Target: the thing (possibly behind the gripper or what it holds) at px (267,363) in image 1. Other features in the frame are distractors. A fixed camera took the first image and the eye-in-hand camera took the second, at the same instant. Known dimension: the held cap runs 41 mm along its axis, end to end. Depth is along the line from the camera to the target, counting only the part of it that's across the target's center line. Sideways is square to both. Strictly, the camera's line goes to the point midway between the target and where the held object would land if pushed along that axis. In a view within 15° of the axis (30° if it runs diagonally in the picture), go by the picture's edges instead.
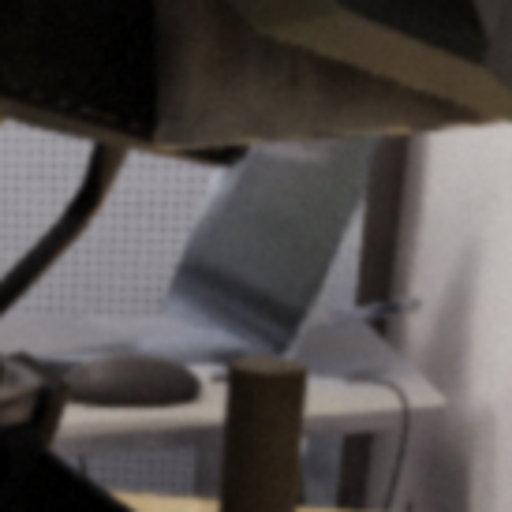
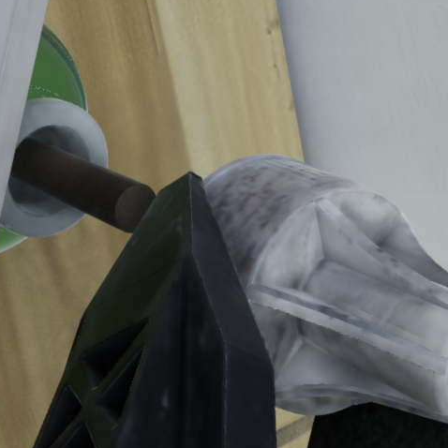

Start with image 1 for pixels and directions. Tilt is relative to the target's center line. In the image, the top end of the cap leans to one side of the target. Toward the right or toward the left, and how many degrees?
Toward the left, 5.2°
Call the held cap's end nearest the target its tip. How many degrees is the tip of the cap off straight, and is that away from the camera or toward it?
4.8°, toward the camera
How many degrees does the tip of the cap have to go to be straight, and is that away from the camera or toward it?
4.8°, away from the camera
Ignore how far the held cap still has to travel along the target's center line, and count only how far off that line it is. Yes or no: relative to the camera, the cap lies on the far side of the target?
No
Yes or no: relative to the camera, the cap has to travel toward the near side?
No
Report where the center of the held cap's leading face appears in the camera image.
[326, 137]
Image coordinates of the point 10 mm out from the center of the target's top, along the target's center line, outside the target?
[276, 254]
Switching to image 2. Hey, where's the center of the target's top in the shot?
[137, 209]
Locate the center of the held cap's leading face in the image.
[254, 263]
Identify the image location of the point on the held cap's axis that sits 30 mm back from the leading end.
[415, 337]
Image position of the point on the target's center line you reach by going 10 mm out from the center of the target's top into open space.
[180, 229]
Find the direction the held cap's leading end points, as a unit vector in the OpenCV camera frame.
[-0.58, -0.10, 0.81]
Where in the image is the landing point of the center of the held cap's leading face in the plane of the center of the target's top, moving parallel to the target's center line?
[159, 220]
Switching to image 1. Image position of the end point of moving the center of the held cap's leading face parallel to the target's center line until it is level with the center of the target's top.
[305, 374]
